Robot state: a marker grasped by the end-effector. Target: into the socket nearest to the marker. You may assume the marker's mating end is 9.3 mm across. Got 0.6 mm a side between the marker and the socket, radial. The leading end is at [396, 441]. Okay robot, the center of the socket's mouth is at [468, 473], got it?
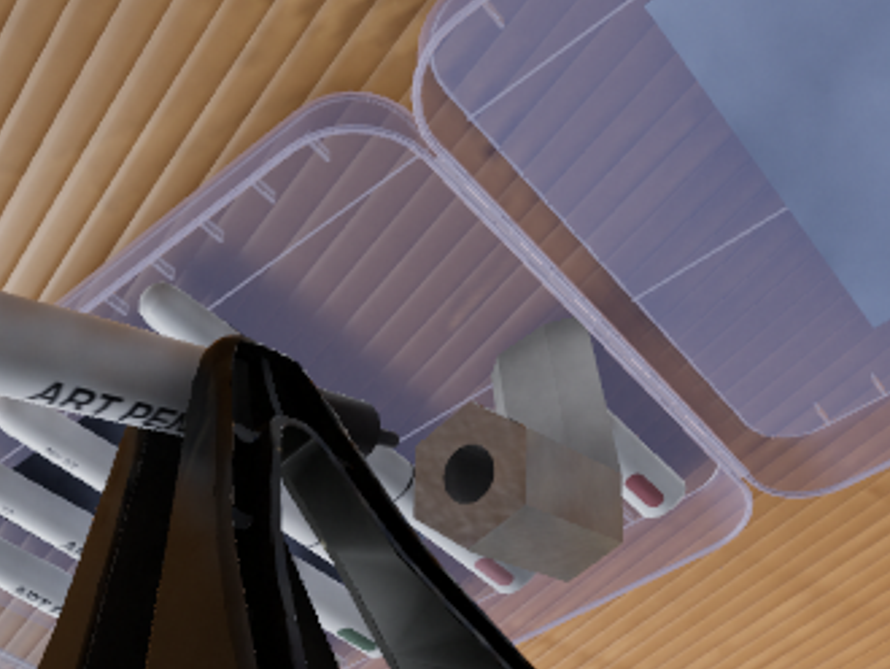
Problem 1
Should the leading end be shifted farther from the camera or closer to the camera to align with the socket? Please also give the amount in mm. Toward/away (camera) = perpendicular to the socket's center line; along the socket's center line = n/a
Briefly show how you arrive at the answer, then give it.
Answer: Leading end at [396, 441], socket at [468, 473]
Gap along the axis ≈ 26.2 mm
Pushed straight in, it lands at [488, 478]
Its miss has a component of 20.0 px closer to the camera
Scale that way ≈ 4.78 px/mm
Offset = 20.0 / 4.78 = 4.2 mm
Answer: 4.2 mm farther
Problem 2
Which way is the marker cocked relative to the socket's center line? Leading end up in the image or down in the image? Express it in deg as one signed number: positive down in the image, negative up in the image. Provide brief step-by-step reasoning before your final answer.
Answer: Leading end at [396, 441]
50 mm back along its center line: [136, 379]
If it were straight, that would be at [147, 340]
The difference has a component of 41.0 px down in the image
At about 8.4 px/mm, that's 41.0 / 8.4 = 4.9 mm
Its back end leans asin(4.9 / 50) = 6° that way, so its leading end points up in the image
Answer: -6
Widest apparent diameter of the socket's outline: 61 px
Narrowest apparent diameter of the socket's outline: 49 px
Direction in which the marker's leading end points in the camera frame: [0.61, 0.15, 0.78]
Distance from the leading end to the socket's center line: 4.2 mm
